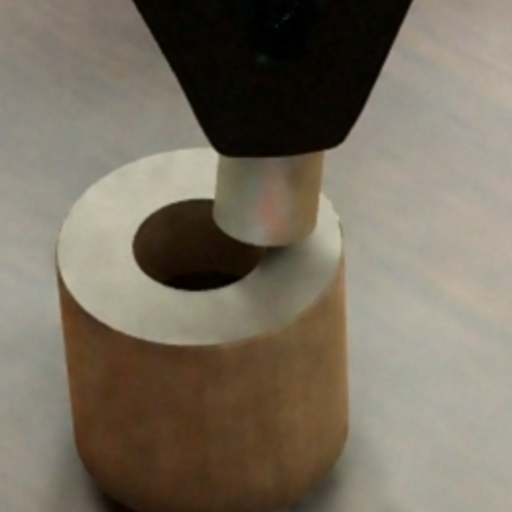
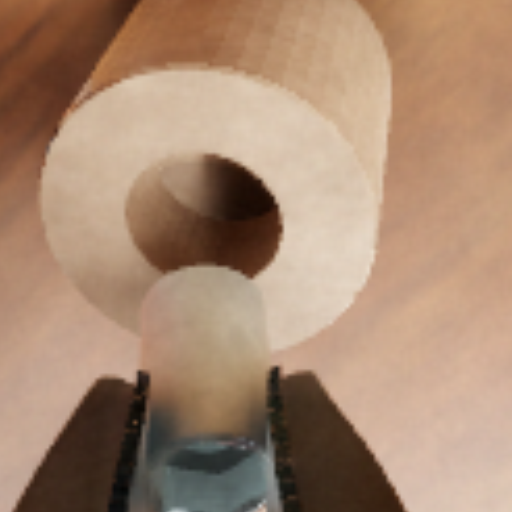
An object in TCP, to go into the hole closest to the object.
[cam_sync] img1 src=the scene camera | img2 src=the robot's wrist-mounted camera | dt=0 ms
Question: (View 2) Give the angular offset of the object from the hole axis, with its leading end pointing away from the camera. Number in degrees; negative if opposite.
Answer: -3

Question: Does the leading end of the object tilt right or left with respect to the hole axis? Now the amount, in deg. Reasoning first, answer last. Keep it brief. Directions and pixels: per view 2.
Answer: Leading end at x=202, y=307
20 mm back along its center line: x=210, y=479
If it were straight, that would be at x=155, y=458
The difference has a component of 58.9 px right
At about 11.86 px/mm, that's 58.9 / 11.86 = 5.0 mm
Its tail end leans asin(5.0 / 20) = 14° that way, so its leading end points left
Answer: Left, 14 degrees

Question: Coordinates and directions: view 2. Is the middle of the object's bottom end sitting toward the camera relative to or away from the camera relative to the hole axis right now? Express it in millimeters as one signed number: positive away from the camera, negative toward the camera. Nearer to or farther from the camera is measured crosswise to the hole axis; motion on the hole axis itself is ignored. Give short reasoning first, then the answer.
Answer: View 2: leading end at x=202, y=307, hole at x=203, y=222
View 1: leading end at x=264, y=221, hole at x=199, y=244
Let g be the gap along the axis, d the offset away from view 2's camera, and s the offset to the right in view 2
s ≈ 2.7 mm
In view 2 it looks 8.0 mm out along the axis: 0.59 g + 0.81 d - 0.02 s = 8.0
In view 1 it looks 2.1 mm out along the axis: 0.72 g - 0.26 d + 0.64 s = 2.1
Solving: g = 3.3 mm, d = 7.6 mm
Answer: 7.6
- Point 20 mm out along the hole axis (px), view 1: x=190, y=119
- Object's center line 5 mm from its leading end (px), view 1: x=268, y=185
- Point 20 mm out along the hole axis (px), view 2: x=156, y=356
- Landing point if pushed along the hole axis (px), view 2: x=209, y=287
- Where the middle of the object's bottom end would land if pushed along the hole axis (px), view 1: x=265, y=241
